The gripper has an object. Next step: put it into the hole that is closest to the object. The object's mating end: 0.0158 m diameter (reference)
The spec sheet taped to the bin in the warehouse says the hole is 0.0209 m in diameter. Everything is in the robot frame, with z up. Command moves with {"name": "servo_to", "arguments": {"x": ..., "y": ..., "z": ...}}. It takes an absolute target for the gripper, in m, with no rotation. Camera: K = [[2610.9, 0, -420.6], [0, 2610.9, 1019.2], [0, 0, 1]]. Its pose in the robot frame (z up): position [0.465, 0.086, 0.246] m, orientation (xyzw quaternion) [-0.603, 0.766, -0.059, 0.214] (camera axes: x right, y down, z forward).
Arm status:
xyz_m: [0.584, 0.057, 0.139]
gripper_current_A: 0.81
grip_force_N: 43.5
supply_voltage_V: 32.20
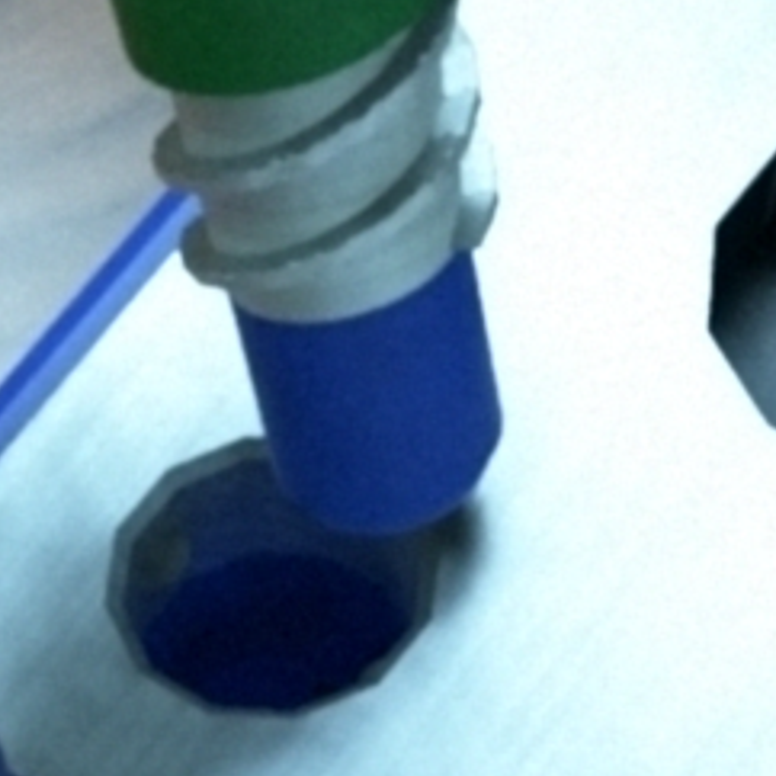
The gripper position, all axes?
[0.584, 0.057, 0.139]
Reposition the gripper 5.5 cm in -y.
{"name": "servo_to", "arguments": {"x": 0.584, "y": 0.002, "z": 0.139}}
